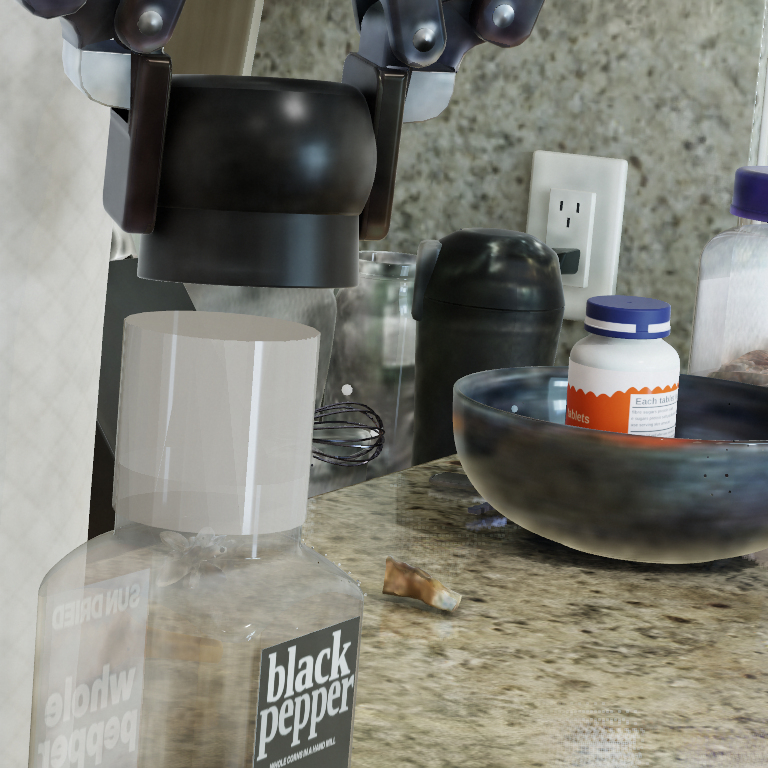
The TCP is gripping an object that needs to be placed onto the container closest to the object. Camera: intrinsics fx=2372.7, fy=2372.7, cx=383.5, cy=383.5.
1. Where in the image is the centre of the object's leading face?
(248, 281)
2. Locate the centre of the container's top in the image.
(222, 325)
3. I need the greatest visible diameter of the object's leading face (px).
222
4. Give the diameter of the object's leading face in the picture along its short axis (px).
10
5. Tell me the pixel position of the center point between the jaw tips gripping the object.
(246, 237)
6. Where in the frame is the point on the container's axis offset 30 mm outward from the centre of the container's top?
(232, 185)
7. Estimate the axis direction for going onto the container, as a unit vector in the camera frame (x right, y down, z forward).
[-0.08, 0.98, 0.16]
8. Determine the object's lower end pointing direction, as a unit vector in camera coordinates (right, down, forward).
[-0.05, 1.00, 0.09]
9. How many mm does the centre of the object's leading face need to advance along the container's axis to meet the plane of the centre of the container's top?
9 mm
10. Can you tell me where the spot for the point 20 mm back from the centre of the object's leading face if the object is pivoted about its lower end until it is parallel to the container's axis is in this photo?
(254, 188)
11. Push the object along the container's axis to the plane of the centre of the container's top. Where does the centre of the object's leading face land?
(245, 324)
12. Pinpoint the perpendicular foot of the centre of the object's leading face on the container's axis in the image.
(225, 282)
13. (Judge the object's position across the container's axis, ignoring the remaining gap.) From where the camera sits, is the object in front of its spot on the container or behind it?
behind
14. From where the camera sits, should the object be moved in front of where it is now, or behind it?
in front
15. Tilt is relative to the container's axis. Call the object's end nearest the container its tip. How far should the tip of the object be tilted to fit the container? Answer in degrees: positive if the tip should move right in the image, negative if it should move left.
-2°
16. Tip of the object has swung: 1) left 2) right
2
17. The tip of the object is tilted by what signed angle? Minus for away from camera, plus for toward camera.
+4°
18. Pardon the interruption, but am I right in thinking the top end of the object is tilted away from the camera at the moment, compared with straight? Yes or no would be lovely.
Yes
